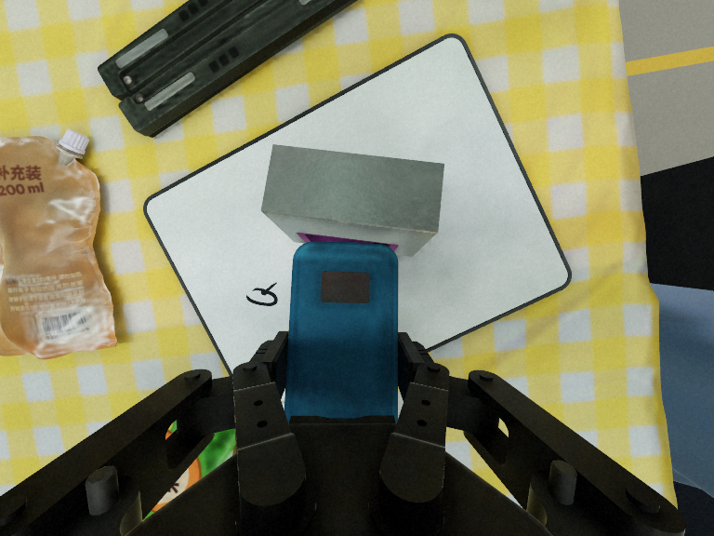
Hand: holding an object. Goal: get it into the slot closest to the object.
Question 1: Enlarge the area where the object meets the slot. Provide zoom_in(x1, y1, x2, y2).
zoom_in(150, 80, 520, 450)
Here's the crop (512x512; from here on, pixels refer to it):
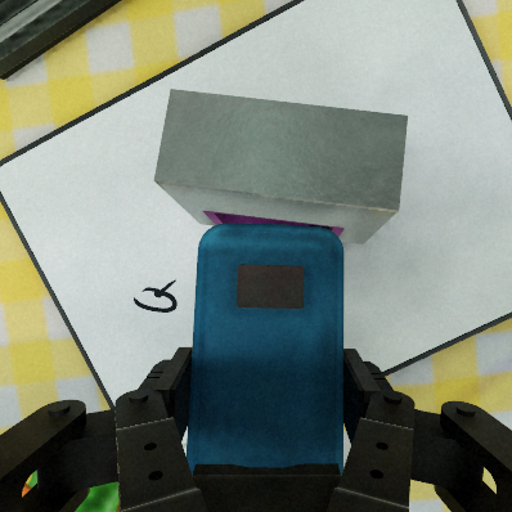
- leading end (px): (272, 229)

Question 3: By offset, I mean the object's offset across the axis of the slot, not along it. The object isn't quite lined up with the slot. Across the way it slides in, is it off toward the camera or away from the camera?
toward

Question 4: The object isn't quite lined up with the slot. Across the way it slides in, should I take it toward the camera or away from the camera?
away
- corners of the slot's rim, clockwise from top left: (213, 212), (333, 227), (328, 237), (222, 224)
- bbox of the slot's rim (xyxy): [213, 212, 333, 237]
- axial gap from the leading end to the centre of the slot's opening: 0.88 cm

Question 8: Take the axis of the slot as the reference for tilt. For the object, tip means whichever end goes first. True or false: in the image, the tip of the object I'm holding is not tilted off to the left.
False
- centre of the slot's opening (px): (274, 225)
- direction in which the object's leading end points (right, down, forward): [0.02, -0.99, 0.14]

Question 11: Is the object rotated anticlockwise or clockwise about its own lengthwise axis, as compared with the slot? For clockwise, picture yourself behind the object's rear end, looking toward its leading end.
clockwise
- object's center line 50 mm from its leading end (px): (268, 356)

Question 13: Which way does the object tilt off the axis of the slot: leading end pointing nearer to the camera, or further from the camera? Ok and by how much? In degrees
further, 1 deg
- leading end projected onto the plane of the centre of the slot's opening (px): (275, 208)
